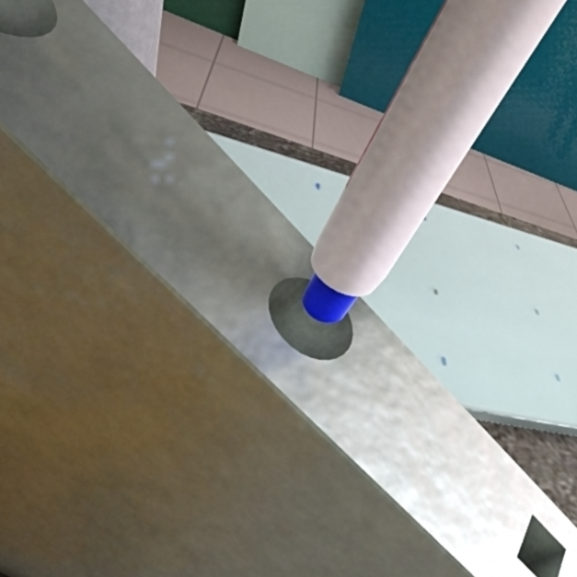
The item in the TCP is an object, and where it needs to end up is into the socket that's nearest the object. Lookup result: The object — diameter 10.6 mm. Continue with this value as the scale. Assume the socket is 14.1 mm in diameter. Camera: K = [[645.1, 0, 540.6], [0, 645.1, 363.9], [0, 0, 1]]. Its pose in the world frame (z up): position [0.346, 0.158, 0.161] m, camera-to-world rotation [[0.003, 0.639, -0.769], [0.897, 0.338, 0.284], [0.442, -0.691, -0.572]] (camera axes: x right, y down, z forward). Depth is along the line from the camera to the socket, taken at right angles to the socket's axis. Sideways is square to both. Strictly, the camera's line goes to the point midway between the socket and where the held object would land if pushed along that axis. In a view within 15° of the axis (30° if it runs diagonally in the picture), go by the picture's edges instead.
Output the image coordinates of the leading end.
[321, 308]

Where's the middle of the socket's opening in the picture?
[312, 318]

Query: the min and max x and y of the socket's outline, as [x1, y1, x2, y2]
[268, 277, 352, 360]

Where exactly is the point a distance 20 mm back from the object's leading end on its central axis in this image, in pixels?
[378, 212]

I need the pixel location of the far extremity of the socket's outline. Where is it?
[337, 297]

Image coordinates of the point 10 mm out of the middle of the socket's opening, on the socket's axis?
[351, 285]

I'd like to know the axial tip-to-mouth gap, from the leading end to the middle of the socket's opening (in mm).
1.1

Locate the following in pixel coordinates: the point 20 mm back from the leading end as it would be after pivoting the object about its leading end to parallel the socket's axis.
[404, 239]

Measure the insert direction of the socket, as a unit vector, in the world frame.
[-0.14, -0.37, -0.92]

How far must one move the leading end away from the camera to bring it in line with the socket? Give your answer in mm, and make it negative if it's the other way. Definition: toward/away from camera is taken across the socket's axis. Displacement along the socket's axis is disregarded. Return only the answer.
-1.6

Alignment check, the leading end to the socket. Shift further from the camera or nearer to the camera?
nearer

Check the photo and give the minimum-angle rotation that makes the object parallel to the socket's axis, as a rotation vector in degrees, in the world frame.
[-13, 5, 0]

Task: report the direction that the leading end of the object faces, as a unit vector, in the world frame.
[-0.05, -0.15, -0.99]

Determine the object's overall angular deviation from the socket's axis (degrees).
14
